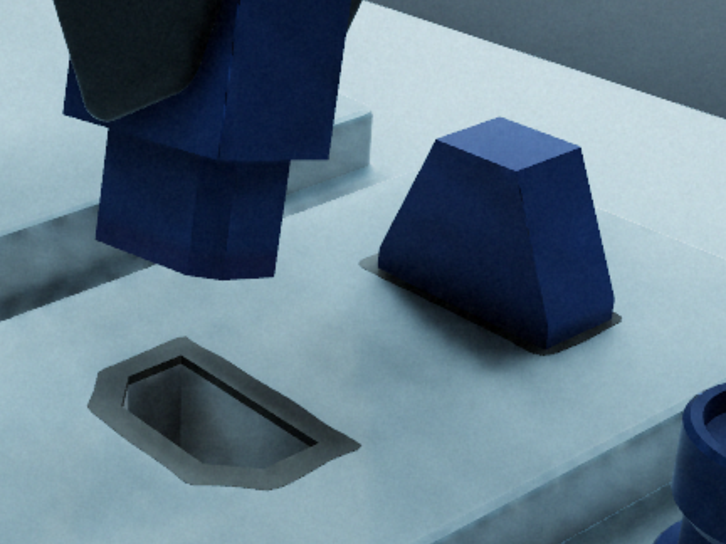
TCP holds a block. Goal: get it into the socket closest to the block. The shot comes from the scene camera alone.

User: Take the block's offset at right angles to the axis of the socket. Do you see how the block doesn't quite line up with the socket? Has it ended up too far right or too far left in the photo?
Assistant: It's ended up too far left.
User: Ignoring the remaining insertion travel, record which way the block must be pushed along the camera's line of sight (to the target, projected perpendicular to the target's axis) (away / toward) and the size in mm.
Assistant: Toward, 2.4 mm
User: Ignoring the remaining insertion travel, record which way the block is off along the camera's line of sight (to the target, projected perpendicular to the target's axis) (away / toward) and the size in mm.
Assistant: Away, 2.4 mm
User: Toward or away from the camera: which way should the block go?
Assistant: Toward the camera
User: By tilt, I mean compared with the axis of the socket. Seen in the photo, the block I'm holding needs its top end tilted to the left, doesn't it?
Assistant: Yes
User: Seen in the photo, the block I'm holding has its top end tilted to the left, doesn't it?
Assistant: No
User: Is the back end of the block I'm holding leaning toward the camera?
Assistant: No.
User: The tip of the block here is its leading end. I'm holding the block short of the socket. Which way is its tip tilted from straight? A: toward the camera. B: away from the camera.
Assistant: A
